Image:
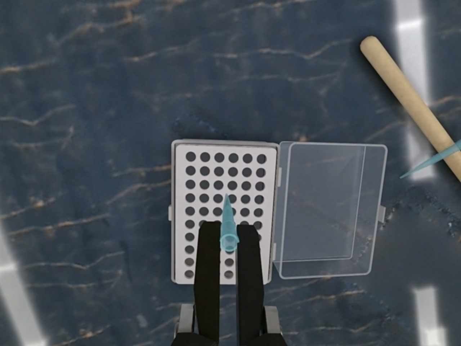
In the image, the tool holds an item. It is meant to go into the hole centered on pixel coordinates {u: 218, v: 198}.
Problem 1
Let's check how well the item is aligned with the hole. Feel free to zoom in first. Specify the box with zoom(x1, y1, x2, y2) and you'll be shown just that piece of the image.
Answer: zoom(180, 140, 280, 240)
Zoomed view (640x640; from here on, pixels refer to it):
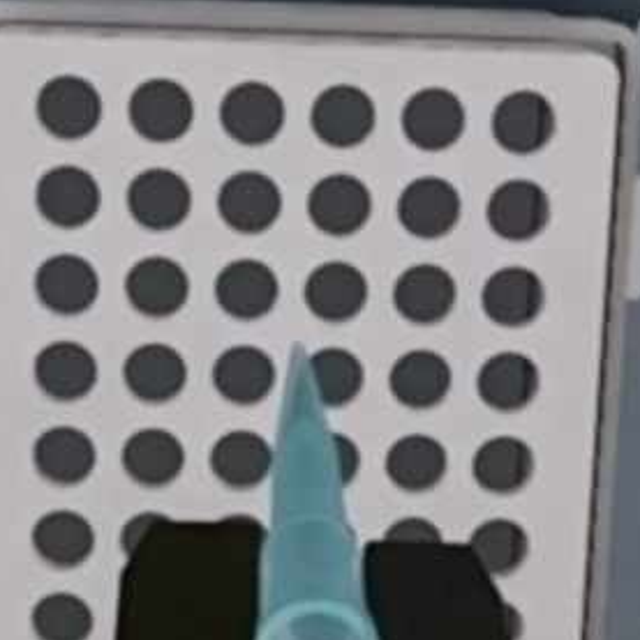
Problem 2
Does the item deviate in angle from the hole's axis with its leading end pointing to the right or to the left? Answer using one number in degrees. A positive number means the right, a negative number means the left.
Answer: 1
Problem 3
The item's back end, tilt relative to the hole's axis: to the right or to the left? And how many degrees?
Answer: left, 1 degree
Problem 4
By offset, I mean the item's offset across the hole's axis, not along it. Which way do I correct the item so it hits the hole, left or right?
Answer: left
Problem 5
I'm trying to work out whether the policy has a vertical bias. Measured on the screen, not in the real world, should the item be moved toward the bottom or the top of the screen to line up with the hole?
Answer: Bottom
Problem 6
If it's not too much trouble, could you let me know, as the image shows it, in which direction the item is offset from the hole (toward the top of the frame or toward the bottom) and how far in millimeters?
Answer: Toward the top of the frame, 6.5 mm
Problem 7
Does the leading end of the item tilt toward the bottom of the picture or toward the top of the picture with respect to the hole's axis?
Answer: up
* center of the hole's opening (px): (244, 376)
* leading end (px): (298, 347)
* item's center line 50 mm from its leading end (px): (309, 541)
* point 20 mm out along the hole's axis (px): (245, 426)
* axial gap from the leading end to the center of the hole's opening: 11.6 mm
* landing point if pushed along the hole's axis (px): (294, 322)
